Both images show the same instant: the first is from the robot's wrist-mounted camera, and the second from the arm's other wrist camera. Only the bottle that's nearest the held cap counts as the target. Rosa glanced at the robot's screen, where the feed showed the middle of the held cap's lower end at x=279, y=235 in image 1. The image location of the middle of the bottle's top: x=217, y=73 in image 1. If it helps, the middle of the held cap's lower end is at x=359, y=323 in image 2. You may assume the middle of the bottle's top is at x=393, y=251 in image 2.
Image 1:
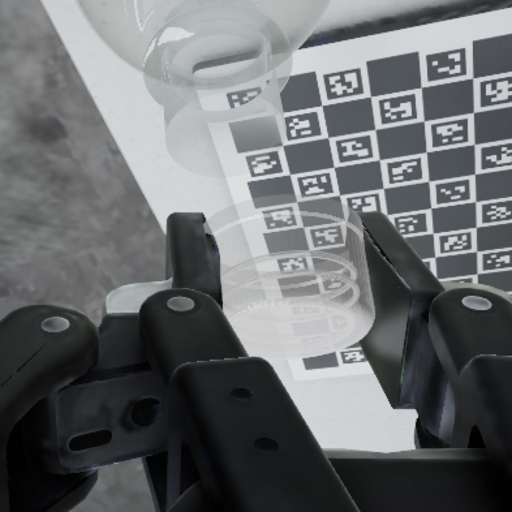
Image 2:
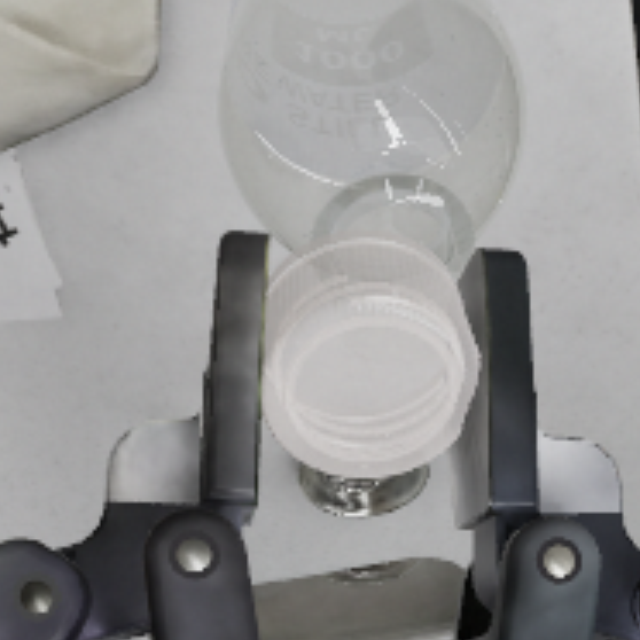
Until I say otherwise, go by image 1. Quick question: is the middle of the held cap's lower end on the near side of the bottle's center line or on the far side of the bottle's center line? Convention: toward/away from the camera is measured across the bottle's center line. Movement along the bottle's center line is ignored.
far side
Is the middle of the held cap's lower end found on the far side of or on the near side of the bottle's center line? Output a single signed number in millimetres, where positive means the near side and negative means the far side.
-13
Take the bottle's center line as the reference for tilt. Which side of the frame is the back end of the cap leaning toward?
Left
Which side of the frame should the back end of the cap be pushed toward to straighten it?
Right
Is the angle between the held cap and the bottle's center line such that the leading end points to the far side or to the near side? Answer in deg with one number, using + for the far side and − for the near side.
-10
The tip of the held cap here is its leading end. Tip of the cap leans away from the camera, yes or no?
No
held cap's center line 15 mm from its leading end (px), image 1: x=287, y=309
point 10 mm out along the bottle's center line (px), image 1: x=221, y=106
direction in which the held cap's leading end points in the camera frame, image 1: [0.00, -0.85, 0.53]
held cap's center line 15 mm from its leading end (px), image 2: x=369, y=378
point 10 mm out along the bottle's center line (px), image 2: x=398, y=284
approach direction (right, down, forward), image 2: [-0.07, -0.54, 0.84]
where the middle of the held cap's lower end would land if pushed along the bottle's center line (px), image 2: x=348, y=198
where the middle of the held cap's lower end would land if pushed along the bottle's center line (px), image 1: x=258, y=111
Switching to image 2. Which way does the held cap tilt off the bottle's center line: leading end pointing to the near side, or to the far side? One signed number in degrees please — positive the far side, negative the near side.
10
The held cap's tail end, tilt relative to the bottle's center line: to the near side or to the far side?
near side
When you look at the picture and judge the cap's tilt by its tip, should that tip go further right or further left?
The tip should go further right.
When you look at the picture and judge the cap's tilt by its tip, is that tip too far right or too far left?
The tip is too far left.
